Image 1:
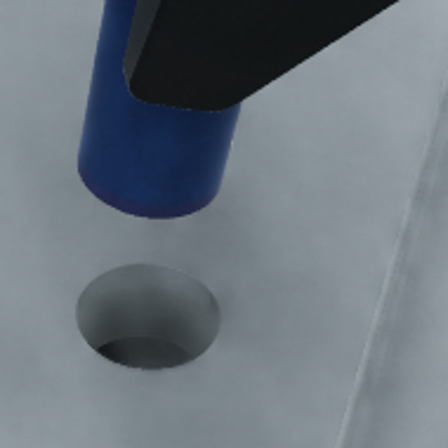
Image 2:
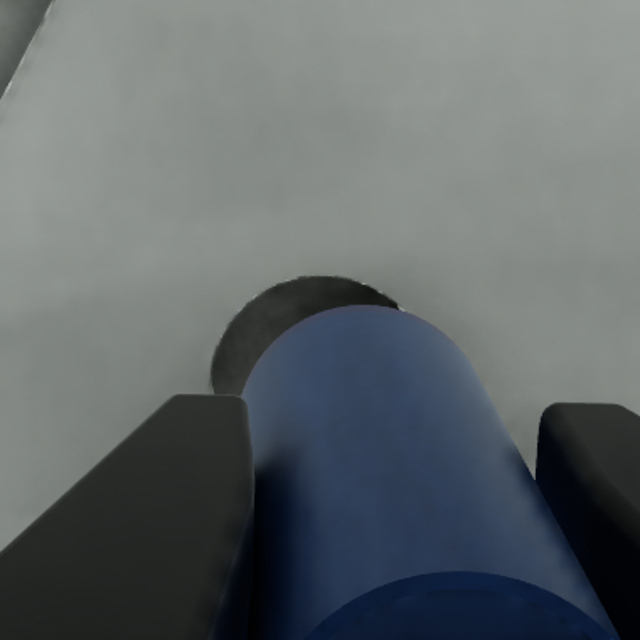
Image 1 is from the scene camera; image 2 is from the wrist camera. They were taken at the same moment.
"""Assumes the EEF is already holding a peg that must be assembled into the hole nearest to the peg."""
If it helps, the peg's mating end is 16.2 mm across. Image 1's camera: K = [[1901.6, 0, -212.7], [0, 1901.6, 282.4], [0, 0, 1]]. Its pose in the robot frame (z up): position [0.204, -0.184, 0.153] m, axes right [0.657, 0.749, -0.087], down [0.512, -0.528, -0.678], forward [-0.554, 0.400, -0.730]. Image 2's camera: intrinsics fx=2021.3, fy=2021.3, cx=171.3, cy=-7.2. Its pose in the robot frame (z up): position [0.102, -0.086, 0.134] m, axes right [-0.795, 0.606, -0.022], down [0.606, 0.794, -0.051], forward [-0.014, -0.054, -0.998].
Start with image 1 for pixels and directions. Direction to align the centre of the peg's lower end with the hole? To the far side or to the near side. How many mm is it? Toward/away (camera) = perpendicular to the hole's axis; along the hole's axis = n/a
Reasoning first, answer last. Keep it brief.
Leading end at (148, 172), hole at (148, 314)
Gap along the axis ≈ 22.3 mm
Pushed straight in, it lands at (139, 306)
Its miss has a component of 7.2 px to the far side
Scale that way ≈ 6.23 px/mm
Offset = 7.2 / 6.23 = 1.2 mm
Answer: near side, 1.2 mm
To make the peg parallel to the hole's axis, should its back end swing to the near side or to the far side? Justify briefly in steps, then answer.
If it were straight, the peg would be seen about 46° from end-on
It's seen about 49° from end-on
Its back end leans 49 - 46 = 3° to the far side, so its leading end points to the near side
Answer: near side
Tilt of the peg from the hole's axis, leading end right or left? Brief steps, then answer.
Leading end at (148, 172)
10 mm back along its center line: (163, 103)
If it were straight, that would be at (153, 105)
The difference has a component of 9.7 px right
At about 9.49 px/mm, that's 9.7 / 9.49 = 1.0 mm
Its back end leans asin(1.0 / 10) = 6° that way, so its leading end points left
Answer: left
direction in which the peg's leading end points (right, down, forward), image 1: [-0.02, 0.70, 0.72]
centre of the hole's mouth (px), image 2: (322, 389)
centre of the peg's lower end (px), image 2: (362, 427)
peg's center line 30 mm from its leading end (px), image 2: (416, 594)
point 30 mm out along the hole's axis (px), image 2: (348, 461)
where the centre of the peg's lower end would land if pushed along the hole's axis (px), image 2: (340, 378)
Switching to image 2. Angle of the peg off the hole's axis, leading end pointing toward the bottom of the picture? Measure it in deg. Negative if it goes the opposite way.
-6
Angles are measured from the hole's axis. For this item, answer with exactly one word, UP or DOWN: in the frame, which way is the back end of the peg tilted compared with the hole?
DOWN
